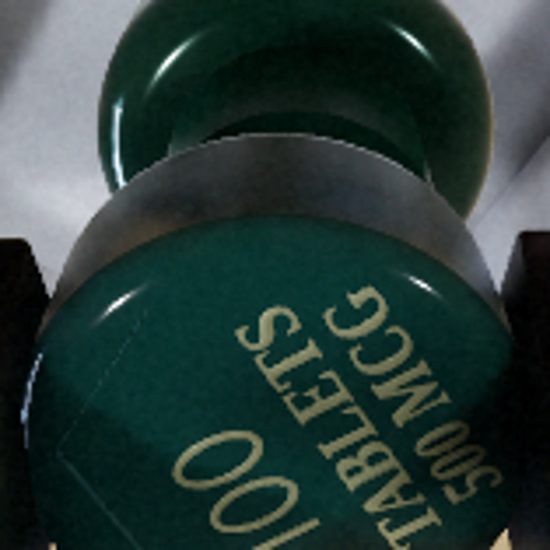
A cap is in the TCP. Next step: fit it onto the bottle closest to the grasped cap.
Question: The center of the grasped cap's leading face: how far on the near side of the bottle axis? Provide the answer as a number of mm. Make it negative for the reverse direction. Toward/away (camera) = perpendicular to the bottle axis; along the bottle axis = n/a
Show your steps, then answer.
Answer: Leading end at [276, 333], bottle at [296, 244]
Gap along the axis ≈ 19.0 mm
Pushed straight on, it lands at [279, 229]
Its miss has a component of 15.3 px to the near side
Scale that way ≈ 8.25 px/mm
Offset = 15.3 / 8.25 = 1.9 mm
Final answer: 1.9
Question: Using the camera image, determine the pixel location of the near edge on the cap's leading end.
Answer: [277, 129]
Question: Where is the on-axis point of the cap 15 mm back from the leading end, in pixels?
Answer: [275, 439]
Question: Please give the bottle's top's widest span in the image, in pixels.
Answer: 293 px
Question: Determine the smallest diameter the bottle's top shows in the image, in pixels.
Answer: 254 px
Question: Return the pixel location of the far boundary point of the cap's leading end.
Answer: [275, 507]
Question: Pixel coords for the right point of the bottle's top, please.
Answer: [443, 246]
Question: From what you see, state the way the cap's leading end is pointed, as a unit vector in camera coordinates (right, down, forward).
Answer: [-0.02, -0.39, 0.92]
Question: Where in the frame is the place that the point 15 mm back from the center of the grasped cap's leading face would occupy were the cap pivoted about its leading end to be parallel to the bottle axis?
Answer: [273, 444]
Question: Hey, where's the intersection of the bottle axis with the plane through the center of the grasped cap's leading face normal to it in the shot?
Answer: [296, 350]
